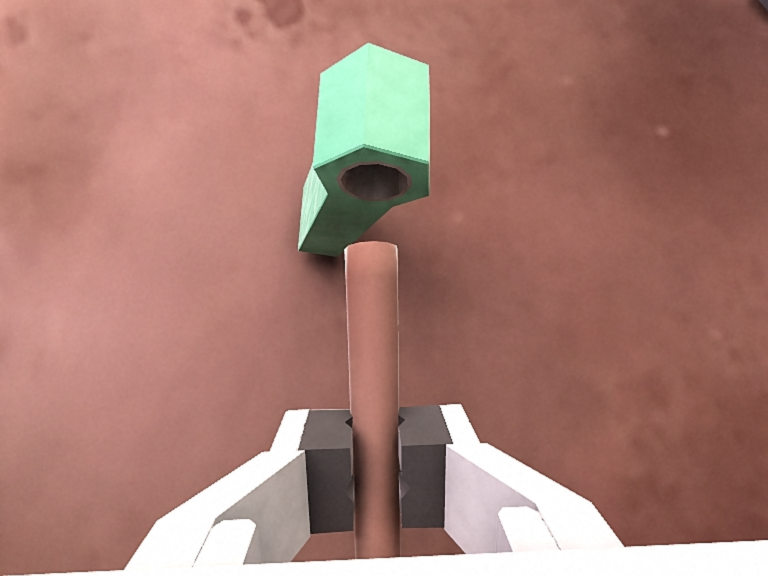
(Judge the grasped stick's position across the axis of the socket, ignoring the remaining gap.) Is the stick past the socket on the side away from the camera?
No
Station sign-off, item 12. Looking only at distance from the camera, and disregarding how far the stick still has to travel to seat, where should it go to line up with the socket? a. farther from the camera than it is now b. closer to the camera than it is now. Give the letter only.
a
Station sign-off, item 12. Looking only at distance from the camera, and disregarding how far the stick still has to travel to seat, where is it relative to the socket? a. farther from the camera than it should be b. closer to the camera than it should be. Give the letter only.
b
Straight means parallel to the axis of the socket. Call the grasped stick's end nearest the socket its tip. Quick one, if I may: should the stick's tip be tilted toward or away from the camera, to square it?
Away
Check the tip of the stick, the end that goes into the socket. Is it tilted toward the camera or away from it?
Toward the camera
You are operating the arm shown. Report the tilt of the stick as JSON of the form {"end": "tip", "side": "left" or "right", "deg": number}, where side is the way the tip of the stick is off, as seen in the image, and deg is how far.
{"end": "tip", "side": "left", "deg": 4}
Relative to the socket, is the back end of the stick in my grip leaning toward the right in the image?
Yes
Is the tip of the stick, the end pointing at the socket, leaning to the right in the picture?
No
